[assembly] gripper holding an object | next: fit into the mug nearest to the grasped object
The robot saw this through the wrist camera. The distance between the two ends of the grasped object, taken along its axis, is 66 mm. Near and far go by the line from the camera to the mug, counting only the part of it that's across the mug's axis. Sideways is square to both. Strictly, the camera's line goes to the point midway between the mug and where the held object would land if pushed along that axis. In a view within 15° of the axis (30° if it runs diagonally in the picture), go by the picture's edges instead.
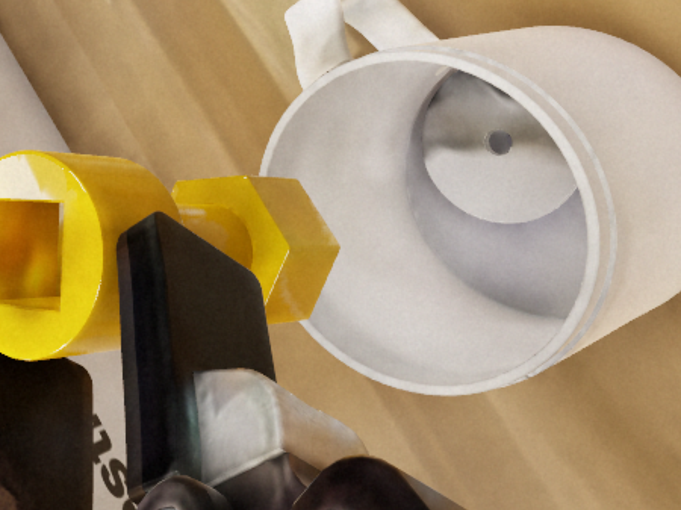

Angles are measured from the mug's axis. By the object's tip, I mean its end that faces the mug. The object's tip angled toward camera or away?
away
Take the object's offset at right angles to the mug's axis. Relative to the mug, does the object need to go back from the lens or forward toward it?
Forward toward the lens, 18.2 mm.
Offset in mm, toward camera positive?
-18.2 mm
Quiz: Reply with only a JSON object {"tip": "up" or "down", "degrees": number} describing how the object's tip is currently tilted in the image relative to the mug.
{"tip": "down", "degrees": 7.2}
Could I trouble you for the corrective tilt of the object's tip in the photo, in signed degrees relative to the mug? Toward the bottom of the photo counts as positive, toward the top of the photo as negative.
-7.2°
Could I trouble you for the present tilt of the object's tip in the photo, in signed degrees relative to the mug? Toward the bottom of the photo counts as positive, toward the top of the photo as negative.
+7.2°
